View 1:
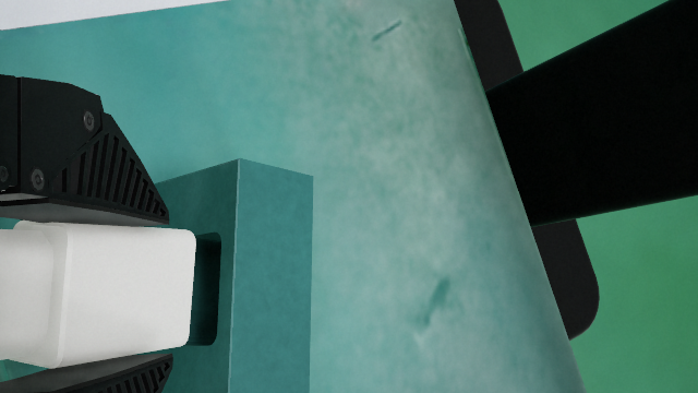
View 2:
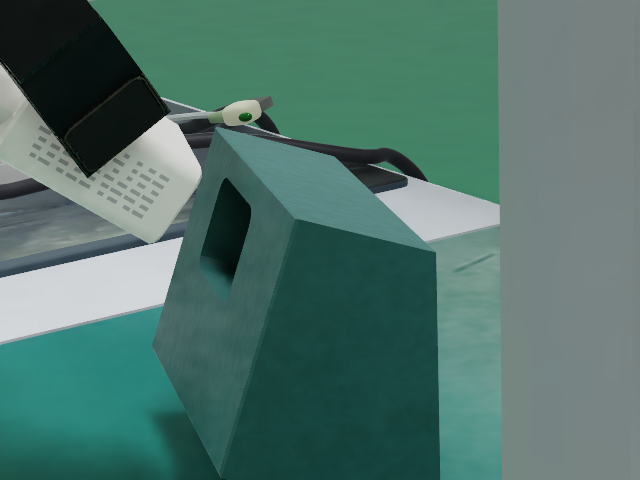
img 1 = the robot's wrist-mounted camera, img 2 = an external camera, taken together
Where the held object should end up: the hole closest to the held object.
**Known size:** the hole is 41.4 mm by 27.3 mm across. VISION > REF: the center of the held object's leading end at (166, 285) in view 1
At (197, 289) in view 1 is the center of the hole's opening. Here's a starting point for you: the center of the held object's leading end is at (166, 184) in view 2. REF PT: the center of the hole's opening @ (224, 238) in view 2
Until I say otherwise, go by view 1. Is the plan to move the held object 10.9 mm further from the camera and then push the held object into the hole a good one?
No. Swing the held object's rear end 5° toward the top of the picture and 17° further from the camera, pivoting on its leading end. Roll it 8° anticlockwise, as seen from its rear end. Then make that move, and push it straight in.

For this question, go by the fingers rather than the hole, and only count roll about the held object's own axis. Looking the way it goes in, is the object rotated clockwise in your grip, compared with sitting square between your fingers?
Yes
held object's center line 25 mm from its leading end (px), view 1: (110, 288)
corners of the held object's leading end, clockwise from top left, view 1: (143, 226), (199, 230), (190, 347), (134, 338)
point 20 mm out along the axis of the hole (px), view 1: (149, 285)
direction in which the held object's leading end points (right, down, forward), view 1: [0.45, 0.08, 0.89]
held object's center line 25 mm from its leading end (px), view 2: (90, 140)
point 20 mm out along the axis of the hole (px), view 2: (154, 222)
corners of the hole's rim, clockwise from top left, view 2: (224, 174), (253, 210), (225, 306), (197, 265)
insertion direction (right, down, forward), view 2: [0.93, 0.22, 0.29]
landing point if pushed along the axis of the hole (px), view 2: (236, 201)
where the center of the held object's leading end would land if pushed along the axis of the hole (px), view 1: (214, 289)

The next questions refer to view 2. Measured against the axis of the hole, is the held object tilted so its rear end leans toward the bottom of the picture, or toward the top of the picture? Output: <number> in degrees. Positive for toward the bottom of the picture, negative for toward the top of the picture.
-15

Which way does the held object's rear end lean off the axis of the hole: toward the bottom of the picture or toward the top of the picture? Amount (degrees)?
15° up
